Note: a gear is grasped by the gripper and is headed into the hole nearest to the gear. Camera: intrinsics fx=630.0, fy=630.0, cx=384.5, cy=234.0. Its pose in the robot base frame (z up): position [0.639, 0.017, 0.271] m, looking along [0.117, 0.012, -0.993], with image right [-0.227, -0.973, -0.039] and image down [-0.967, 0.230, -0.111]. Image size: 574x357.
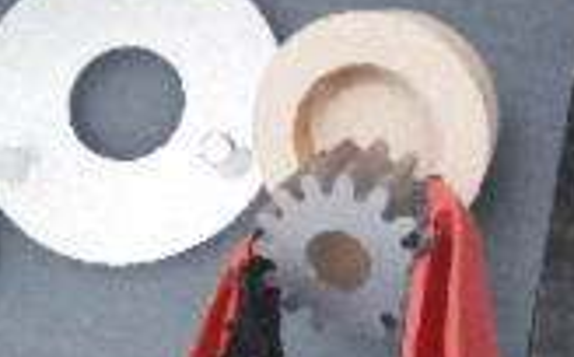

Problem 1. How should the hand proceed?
Swing the gear's rear end 3.7 deg to the right and 5.7 deg toward the top of the picture, pivoting on its leading end. Shift the gear 0.94 cm to the left and 1.36 cm toward the top of the picture. Then guide it straight in.
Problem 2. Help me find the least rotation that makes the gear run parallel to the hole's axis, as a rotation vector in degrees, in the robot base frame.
[5, 4, 1]
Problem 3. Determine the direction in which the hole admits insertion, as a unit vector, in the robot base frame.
[0.38, -0.30, -0.88]
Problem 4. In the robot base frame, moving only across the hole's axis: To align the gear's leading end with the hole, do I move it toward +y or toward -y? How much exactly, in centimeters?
+y, 0.57 cm
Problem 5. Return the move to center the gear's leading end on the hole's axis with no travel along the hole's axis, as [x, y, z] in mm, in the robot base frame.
[14.9, 5.7, 4.4]
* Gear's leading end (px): (374, 215)
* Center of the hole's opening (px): (364, 142)
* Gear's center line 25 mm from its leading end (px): (338, 260)
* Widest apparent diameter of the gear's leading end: 166 px
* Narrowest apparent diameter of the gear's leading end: 143 px
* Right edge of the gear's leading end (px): (456, 224)
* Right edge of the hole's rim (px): (440, 145)
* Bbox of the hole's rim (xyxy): [292, 63, 439, 214]
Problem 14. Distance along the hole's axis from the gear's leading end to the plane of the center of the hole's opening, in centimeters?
Unclear at this size: about 1.10 to 3.00 cm. A closer look would settle it.
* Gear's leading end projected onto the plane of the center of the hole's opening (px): (395, 189)
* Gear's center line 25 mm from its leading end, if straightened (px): (345, 251)
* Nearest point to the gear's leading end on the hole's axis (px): (337, 161)
